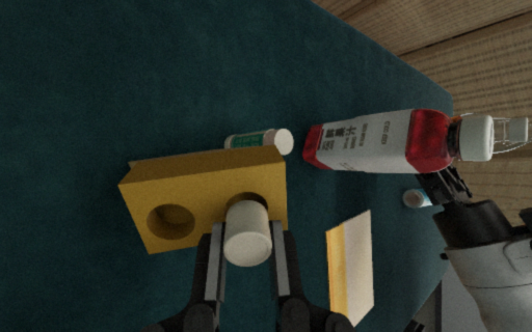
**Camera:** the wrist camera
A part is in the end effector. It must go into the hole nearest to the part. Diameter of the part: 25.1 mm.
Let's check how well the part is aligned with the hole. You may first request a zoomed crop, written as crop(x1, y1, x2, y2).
crop(190, 160, 300, 270)
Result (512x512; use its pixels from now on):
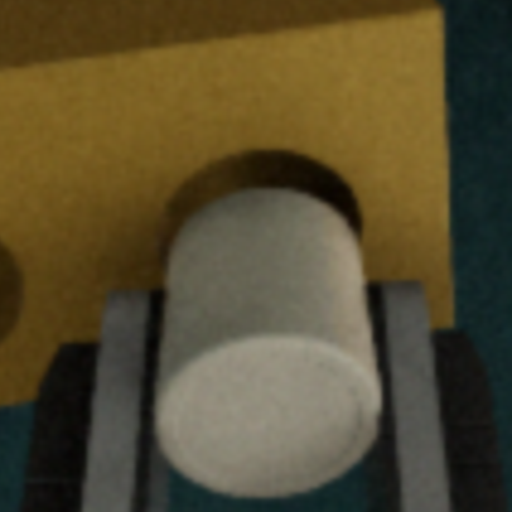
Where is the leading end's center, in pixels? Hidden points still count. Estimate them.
(264,264)
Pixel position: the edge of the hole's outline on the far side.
(271,314)
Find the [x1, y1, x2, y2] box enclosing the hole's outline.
[156, 149, 362, 316]
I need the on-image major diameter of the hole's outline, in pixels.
207 px
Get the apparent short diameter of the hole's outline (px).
165 px
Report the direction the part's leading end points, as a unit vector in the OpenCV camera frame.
[-0.10, -0.46, 0.88]
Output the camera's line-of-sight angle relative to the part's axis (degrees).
41 degrees
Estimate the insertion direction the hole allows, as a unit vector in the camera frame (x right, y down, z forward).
[-0.16, -0.43, 0.89]
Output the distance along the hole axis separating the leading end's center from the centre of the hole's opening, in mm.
6.2 mm
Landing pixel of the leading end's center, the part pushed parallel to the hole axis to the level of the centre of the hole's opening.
(260,235)
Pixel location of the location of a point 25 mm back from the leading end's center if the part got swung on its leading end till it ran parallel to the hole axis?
(284,411)
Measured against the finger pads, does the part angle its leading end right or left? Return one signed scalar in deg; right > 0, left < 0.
-1
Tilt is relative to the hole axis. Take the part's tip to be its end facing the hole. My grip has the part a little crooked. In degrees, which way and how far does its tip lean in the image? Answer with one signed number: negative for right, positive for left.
-4°
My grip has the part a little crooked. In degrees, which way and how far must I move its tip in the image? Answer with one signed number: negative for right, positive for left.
4°
